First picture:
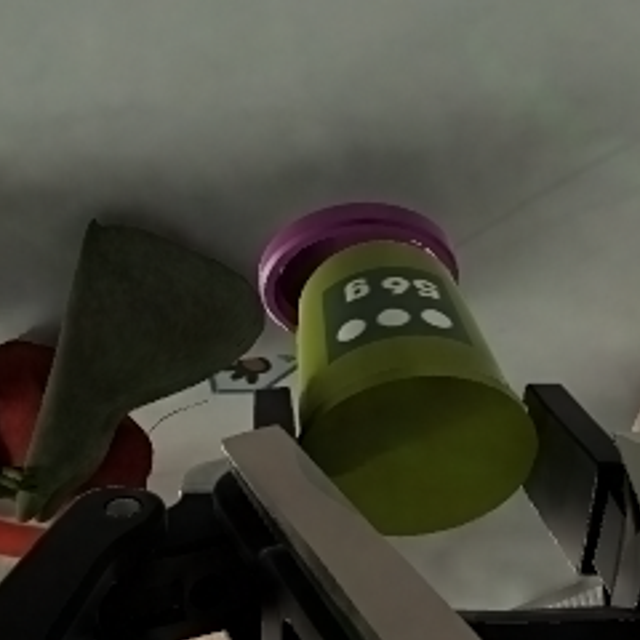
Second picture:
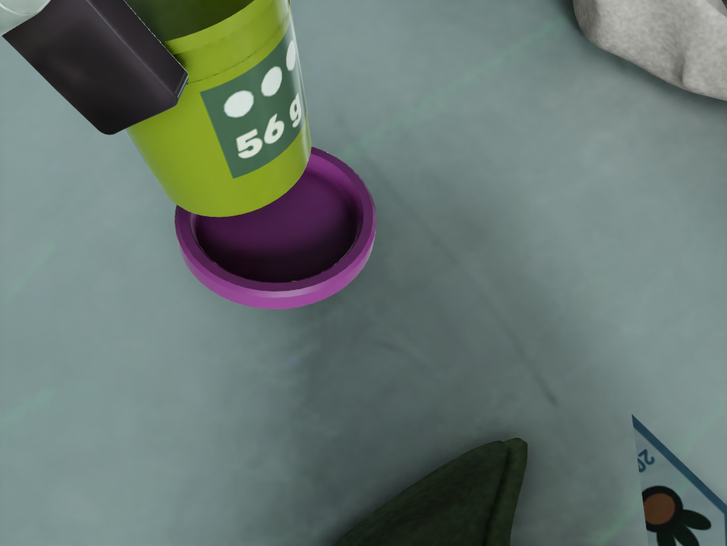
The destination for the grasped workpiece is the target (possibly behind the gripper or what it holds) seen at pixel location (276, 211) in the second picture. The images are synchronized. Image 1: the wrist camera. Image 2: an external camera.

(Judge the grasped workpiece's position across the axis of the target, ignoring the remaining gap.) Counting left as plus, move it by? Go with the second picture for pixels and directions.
-9.1 mm
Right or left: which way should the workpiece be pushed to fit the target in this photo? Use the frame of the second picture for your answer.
It should be pushed to the right.
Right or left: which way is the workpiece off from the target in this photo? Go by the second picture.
It's off to the left.
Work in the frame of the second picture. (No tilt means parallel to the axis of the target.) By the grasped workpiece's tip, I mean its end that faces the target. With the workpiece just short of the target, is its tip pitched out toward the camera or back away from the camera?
Out toward the camera
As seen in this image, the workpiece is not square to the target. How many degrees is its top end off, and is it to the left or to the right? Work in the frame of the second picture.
13 degrees, to the left
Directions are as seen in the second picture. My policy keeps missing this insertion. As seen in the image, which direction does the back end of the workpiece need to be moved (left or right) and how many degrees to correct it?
Right, 13 degrees
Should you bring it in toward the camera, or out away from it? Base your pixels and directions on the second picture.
In toward the camera
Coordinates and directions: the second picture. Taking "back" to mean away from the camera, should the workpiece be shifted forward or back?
forward
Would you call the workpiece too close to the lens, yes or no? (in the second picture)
No
